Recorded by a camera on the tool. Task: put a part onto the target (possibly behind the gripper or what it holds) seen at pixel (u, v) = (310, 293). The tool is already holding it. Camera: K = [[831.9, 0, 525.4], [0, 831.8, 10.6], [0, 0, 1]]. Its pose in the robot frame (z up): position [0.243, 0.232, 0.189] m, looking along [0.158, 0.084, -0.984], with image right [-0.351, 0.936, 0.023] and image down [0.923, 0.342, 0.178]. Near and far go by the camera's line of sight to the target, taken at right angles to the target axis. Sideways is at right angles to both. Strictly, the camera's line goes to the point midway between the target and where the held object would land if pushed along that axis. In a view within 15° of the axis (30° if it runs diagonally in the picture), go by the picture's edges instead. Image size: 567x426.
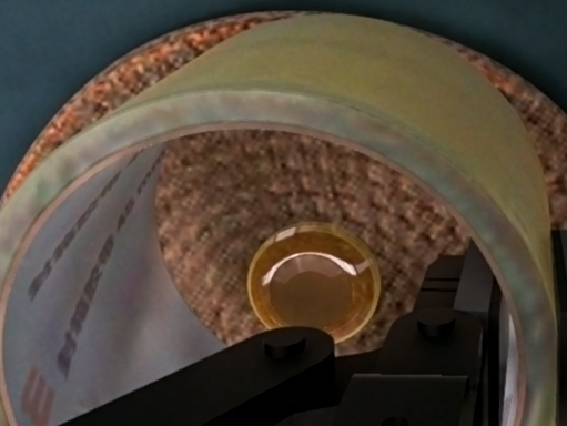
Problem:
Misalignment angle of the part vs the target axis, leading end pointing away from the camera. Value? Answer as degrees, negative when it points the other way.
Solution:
-1

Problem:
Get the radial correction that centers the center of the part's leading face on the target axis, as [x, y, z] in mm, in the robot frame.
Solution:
[23.3, -0.8, 0.0]

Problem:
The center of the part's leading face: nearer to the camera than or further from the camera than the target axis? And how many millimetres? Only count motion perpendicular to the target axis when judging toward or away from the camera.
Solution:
23.3 mm nearer

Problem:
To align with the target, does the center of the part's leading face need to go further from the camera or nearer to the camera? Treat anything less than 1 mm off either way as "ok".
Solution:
Further

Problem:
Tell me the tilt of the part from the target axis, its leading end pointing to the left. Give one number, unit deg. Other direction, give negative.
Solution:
-1

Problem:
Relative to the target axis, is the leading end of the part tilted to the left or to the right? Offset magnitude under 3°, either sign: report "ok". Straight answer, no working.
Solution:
ok

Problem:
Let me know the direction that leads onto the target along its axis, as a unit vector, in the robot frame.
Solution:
[0.00, 0.00, -1.00]

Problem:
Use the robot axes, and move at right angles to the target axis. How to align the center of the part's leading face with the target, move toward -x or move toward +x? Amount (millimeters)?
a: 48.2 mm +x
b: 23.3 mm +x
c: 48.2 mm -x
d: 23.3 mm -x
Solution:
b

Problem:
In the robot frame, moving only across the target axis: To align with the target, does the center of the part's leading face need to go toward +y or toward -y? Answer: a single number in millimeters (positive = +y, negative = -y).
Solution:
-0.8
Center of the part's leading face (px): [338, 220]
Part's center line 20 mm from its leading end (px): [315, 267]
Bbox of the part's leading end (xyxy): [126, 15, 547, 407]
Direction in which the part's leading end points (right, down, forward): [0.00, -0.19, 0.98]
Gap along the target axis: 9.1 mm
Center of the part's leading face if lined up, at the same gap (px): [300, 314]
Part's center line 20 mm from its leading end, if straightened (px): [317, 266]
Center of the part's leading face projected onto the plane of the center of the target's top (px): [346, 203]
